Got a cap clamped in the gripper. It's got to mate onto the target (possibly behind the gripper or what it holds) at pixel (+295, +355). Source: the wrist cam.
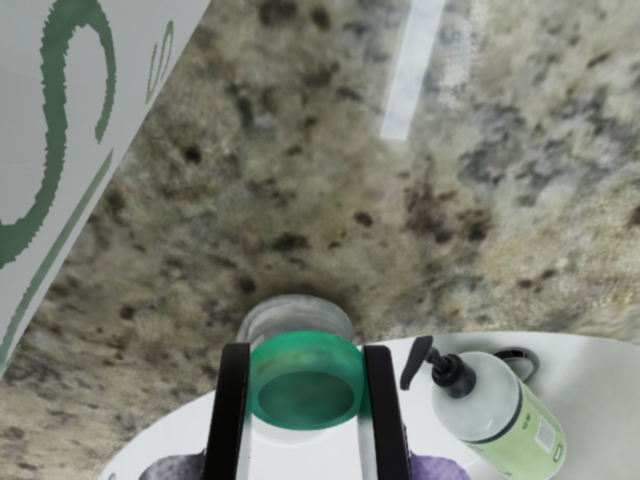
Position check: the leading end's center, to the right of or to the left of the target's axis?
right

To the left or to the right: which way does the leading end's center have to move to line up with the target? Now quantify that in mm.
left, 2.8 mm

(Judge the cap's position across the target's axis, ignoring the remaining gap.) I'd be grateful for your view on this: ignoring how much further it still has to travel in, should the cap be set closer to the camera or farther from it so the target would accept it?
farther

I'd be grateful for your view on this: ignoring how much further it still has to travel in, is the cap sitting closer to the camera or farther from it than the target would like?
closer

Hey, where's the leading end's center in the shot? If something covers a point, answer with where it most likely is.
x=306, y=368

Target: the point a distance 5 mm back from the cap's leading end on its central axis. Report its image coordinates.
x=306, y=385

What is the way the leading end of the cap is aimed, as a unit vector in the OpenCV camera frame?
[-0.03, -0.64, 0.77]

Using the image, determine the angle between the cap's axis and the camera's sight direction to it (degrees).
54°

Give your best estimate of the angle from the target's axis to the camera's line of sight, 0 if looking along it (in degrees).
53°

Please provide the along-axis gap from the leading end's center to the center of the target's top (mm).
5.5 mm

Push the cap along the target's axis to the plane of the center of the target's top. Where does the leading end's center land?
x=306, y=351
